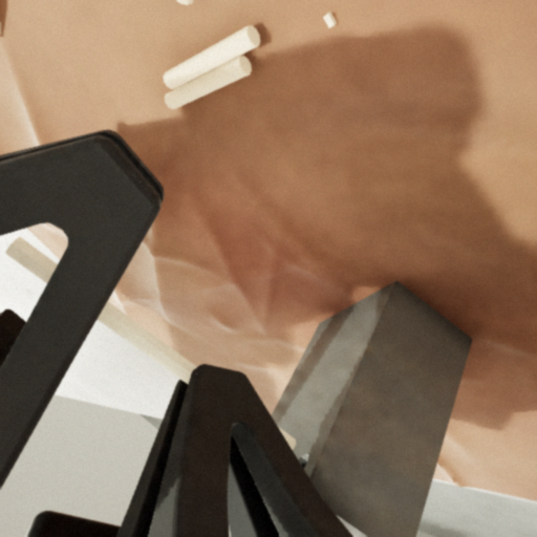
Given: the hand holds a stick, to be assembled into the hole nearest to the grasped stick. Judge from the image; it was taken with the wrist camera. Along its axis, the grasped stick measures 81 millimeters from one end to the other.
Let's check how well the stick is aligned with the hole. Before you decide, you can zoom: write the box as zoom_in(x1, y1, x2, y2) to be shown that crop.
zoom_in(230, 400, 340, 510)
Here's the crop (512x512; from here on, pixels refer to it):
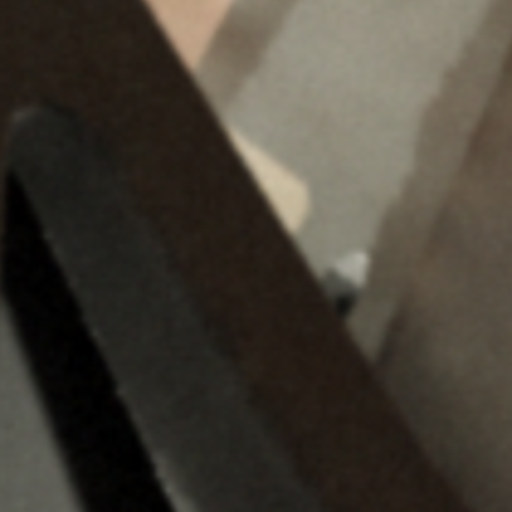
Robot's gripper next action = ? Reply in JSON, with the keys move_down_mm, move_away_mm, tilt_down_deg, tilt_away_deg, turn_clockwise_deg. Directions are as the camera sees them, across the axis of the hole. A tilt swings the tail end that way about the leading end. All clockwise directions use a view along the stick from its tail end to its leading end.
{"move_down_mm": 2.1, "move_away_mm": 0.3, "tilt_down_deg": 1, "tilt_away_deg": 12, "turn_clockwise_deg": 0}
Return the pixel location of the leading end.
[279, 218]
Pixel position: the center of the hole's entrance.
[329, 302]
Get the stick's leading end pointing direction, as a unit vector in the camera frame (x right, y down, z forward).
[0.72, 0.63, 0.29]
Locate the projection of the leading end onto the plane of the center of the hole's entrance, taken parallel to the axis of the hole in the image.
[351, 268]
